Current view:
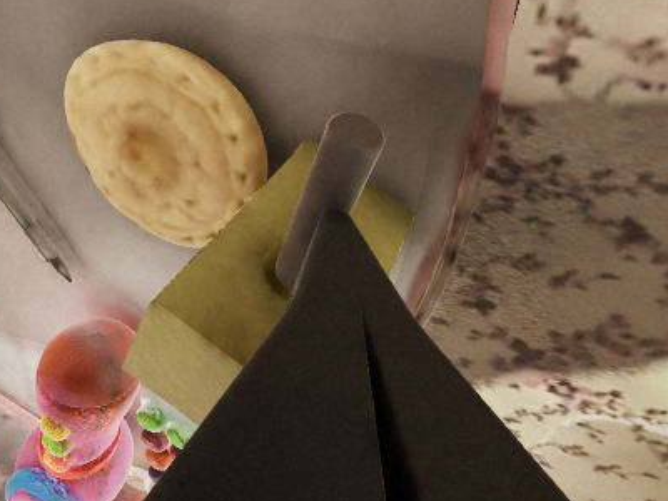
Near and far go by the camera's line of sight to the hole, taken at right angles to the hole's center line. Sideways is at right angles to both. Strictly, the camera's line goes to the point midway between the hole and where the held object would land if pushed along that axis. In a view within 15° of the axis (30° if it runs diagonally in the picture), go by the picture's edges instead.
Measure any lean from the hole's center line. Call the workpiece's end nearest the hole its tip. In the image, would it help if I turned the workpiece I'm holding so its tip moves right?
No
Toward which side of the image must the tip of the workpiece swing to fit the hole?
Left
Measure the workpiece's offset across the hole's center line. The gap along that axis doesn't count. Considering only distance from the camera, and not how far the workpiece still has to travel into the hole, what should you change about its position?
Move it farther from the camera
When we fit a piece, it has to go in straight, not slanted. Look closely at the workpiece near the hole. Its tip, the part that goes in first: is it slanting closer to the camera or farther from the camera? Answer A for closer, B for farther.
B
